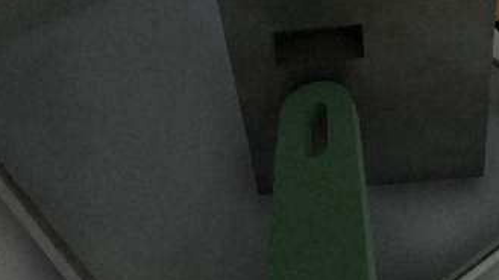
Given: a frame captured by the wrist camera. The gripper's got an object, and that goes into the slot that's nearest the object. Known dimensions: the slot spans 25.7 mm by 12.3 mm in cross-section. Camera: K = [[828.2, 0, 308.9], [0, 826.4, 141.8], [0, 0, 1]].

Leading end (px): (319, 90)
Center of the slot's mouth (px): (317, 45)
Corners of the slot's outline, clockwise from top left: (269, 31), (362, 23), (364, 58), (274, 66)
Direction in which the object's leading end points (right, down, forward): [0.00, -0.76, 0.65]
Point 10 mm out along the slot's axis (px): (318, 68)
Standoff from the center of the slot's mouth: 0.23 cm
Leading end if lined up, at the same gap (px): (318, 50)
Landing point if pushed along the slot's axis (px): (318, 85)
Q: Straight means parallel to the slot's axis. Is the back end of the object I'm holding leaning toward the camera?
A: No.
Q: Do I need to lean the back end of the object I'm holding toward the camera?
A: Yes.
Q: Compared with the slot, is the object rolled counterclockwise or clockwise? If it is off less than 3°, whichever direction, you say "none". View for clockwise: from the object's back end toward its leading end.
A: Counterclockwise
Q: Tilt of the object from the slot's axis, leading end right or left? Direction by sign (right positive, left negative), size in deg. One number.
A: 2
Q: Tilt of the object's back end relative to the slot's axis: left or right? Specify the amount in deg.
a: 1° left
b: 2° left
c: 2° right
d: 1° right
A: b
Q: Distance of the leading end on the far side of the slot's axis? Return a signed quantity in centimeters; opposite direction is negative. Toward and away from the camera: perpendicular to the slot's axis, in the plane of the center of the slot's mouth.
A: 1.47
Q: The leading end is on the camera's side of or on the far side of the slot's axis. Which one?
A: Far side
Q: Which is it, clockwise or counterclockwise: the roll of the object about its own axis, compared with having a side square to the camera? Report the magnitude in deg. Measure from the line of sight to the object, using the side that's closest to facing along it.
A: Counterclockwise, 16°
